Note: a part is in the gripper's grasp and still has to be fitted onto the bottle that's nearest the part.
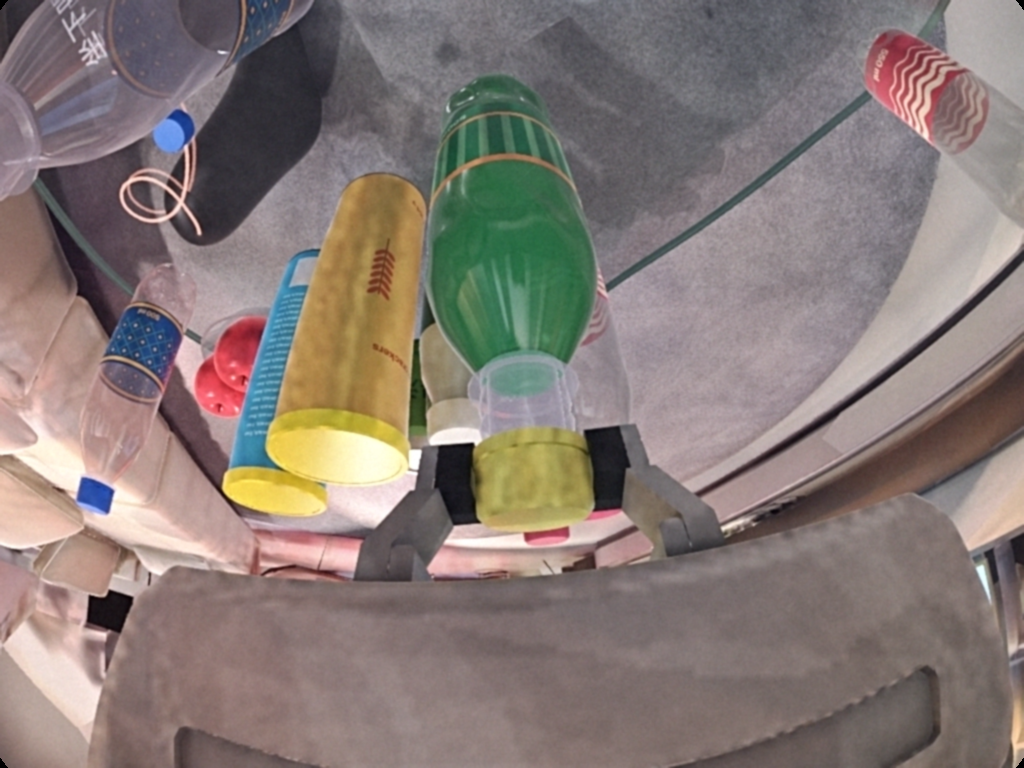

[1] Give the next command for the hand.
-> It's lined up and straight, so slide it straight on.
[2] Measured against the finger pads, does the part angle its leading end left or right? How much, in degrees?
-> 0°
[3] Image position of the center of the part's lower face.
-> [530, 451]
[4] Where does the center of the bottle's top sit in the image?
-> [529, 444]
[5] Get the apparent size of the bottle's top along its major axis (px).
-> 92
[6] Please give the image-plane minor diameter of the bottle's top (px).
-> 38
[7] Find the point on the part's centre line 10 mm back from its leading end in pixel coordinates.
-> [533, 486]
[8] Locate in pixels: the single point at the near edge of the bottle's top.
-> [526, 423]
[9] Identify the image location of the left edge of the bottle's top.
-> [483, 448]
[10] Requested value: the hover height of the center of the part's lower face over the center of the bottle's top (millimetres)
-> 3
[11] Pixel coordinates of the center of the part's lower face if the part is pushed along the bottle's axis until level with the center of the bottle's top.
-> [529, 442]
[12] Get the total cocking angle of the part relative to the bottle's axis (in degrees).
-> 1
